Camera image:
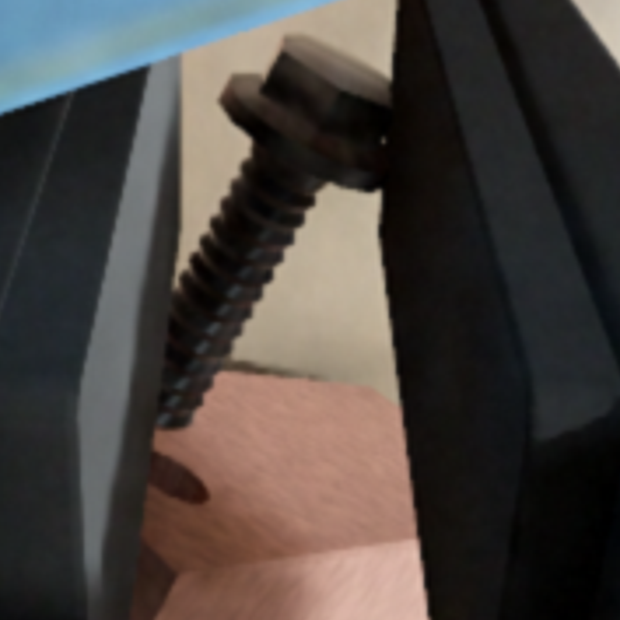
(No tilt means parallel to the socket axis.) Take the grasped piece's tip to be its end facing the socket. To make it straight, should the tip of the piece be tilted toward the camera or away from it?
The tip should be tilted 13° toward the camera.
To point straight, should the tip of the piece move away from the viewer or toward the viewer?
toward
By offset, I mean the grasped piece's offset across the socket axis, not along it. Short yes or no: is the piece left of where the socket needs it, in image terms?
Yes
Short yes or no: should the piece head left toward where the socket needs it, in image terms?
No
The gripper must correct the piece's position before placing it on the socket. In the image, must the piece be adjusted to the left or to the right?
To the right
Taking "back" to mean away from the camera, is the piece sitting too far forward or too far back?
too far back
